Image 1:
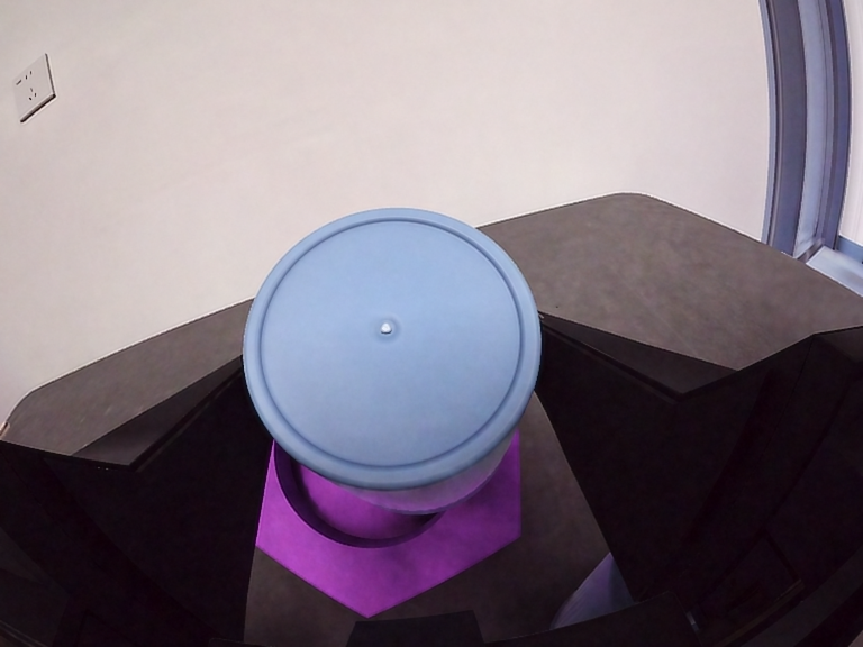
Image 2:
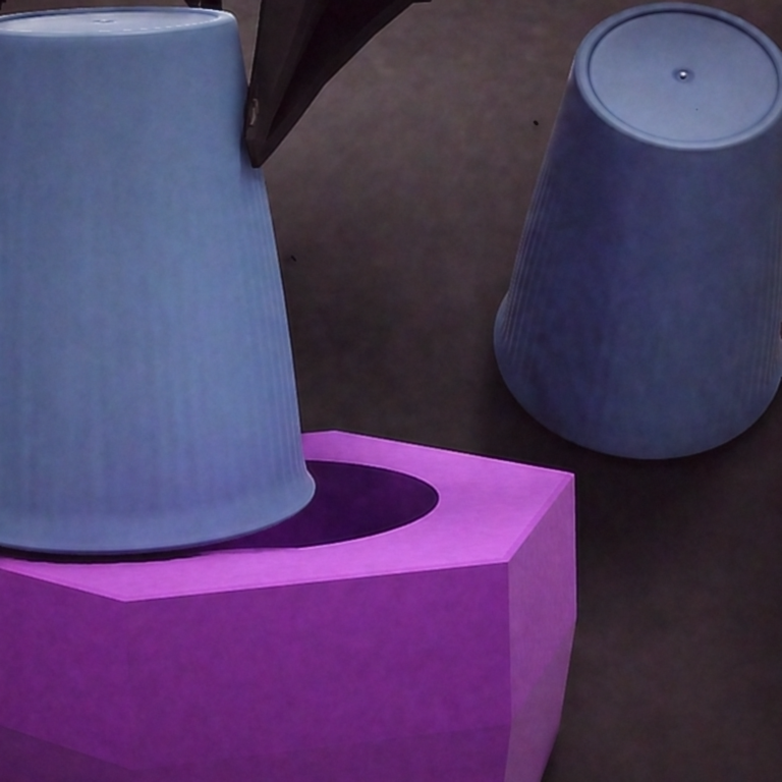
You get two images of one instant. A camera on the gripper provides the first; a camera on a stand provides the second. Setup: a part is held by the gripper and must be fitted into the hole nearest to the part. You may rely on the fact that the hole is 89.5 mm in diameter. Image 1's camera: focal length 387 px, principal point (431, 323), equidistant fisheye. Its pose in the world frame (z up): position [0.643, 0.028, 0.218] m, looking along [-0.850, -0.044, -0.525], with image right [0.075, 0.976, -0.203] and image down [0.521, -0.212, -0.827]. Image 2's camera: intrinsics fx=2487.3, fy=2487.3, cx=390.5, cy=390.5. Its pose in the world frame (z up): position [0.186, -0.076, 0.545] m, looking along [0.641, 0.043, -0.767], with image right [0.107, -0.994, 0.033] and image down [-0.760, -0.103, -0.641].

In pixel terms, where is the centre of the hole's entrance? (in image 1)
(365, 452)

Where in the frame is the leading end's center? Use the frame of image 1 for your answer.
(415, 420)

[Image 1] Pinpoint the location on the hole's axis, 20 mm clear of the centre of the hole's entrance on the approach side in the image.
(358, 451)

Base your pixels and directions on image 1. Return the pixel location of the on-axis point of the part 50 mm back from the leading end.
(407, 396)

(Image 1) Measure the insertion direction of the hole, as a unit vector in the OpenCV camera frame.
[-0.01, 0.34, 0.94]

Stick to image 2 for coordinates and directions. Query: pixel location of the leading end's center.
(129, 499)

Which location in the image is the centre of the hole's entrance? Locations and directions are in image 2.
(244, 502)

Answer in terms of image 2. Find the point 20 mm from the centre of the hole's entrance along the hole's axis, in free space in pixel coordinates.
(241, 417)

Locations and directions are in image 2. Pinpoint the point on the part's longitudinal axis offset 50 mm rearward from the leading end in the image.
(118, 282)

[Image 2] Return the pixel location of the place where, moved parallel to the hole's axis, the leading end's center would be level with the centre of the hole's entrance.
(129, 515)

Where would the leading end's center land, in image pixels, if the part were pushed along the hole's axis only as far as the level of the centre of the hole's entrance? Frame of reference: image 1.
(415, 420)

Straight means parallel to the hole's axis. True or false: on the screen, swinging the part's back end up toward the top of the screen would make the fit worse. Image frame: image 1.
True

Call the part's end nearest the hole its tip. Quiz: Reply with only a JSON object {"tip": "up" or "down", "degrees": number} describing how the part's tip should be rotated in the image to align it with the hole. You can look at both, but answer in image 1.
{"tip": "up", "degrees": 3}

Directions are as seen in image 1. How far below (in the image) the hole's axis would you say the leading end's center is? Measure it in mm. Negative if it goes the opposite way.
-15.1

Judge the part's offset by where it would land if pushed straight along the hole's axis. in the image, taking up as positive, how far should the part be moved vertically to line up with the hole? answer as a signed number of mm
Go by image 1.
-15.1 mm

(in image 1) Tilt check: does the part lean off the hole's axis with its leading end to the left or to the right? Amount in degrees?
Right, 1°

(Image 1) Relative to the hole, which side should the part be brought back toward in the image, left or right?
Left

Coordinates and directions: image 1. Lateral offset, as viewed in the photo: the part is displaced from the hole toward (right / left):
Right

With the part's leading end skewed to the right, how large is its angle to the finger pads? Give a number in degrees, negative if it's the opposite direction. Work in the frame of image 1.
1

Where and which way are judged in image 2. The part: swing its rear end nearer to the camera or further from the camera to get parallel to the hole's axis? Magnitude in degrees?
Further, 3°
